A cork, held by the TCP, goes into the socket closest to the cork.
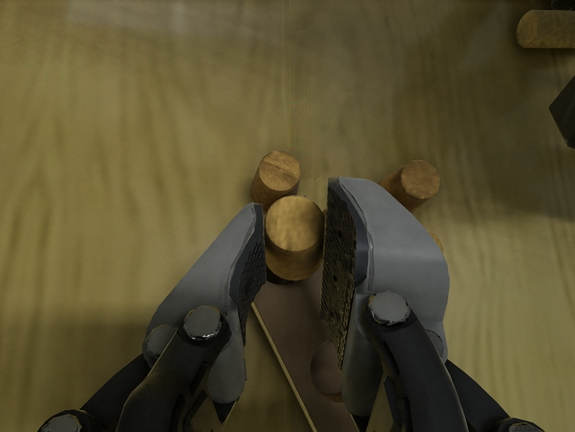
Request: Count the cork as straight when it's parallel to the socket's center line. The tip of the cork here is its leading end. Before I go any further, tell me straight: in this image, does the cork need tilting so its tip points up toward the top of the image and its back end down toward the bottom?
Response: Yes
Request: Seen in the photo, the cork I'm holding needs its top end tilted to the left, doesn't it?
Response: No
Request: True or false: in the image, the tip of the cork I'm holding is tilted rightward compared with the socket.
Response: True
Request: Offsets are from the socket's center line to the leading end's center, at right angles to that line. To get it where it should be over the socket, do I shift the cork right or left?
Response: left
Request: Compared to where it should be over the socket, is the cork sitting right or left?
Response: right
